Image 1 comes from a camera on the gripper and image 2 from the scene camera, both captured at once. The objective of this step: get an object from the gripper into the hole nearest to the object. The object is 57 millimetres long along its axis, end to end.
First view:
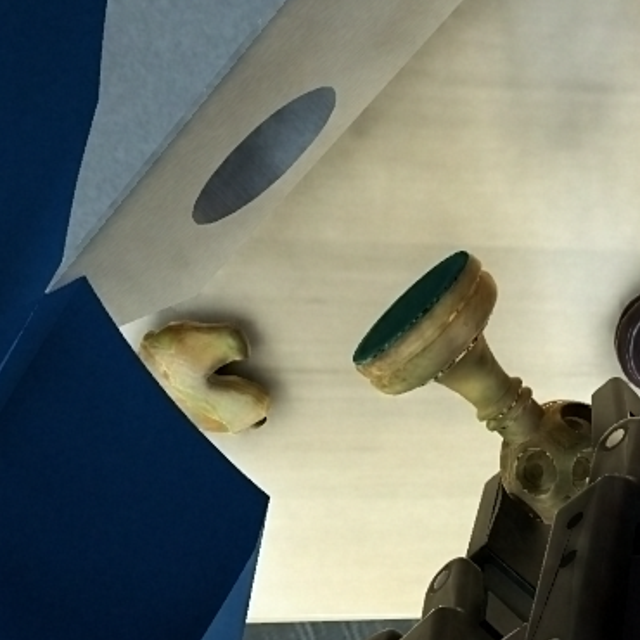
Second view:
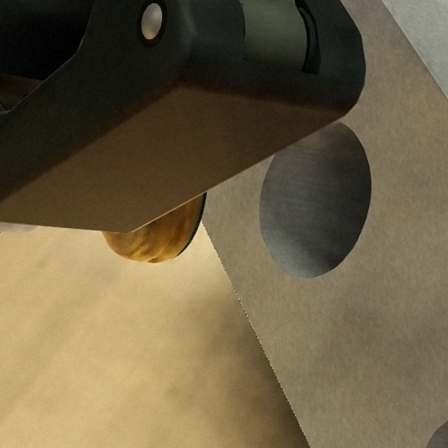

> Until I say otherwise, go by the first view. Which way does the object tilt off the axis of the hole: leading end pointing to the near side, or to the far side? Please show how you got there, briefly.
If it were straight, the object would be seen about 88° from end-on
It's seen about 99° from end-on
Its back end leans 99 - 88 = 11° to the far side, so its leading end points to the near side
=> Near side
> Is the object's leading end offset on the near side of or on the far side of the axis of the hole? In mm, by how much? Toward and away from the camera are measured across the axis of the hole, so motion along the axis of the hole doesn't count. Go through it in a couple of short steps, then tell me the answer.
The first view: leading end at (407,304), hole at (267,157)
The second view: leading end at (171,181), hole at (312,199)
Let g be the gap along the axis, d the offset away from the first view's camera, and s the offset to the right in the first view
s ≈ -0.1 mm
In the first view it looks 33.8 mm out along the axis: 0.97 g + 0.23 d = 33.8
In the second view it looks 1.5 mm across the axis (down is positive): 0.52 d + 0.85 s = 1.5
Solving: g = 34.1 mm, d = 3.0 mm
=> Far side, 3.0 mm
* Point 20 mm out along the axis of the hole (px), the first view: (351,245)
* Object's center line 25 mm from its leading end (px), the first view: (496,397)
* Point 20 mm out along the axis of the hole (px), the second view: (237,185)
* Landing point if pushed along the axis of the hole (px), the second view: (303,204)
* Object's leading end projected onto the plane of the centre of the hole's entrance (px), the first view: (270,160)
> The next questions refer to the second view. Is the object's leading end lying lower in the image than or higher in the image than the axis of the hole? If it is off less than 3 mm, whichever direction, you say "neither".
neither
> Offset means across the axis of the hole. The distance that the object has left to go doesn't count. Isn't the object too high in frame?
No
